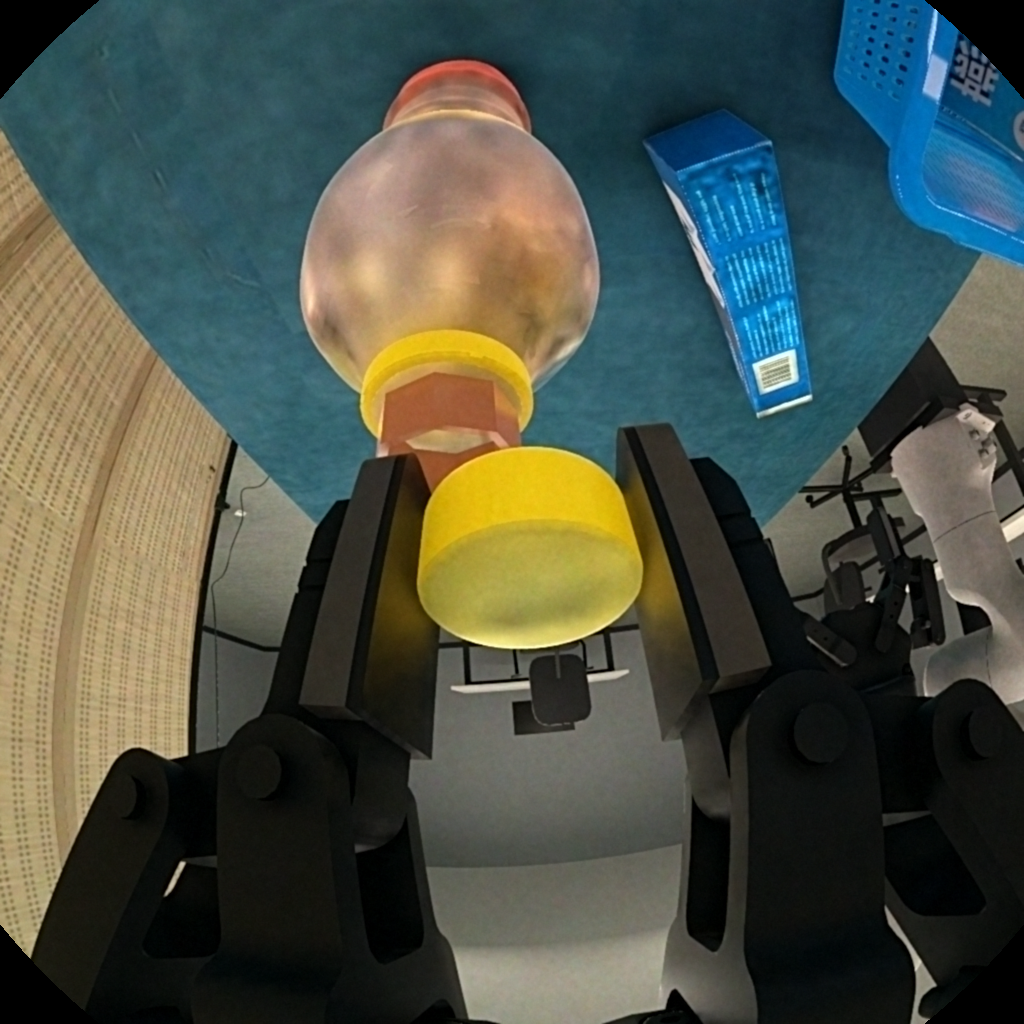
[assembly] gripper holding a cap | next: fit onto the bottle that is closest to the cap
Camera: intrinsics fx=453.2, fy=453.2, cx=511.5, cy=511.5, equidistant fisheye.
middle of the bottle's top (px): [446, 468]
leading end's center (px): [525, 521]
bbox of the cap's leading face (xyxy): [424, 441, 623, 579]
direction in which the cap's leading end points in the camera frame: [-0.05, -0.72, 0.69]
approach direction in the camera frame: [-0.08, -0.90, 0.43]
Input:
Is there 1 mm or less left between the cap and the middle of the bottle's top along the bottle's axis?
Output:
no
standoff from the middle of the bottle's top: 11 mm
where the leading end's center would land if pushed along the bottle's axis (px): [519, 460]
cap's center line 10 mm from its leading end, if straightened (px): [531, 587]
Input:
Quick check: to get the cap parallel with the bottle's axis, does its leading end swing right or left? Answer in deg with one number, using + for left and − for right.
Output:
2
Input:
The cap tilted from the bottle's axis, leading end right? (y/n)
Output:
yes
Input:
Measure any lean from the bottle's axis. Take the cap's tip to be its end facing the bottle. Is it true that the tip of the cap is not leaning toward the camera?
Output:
Yes
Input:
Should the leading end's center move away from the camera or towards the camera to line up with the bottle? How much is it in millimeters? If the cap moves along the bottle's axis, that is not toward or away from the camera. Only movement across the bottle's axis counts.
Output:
1 mm away
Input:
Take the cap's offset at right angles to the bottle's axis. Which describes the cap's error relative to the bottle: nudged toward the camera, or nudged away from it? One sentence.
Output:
It's nudged toward the camera.
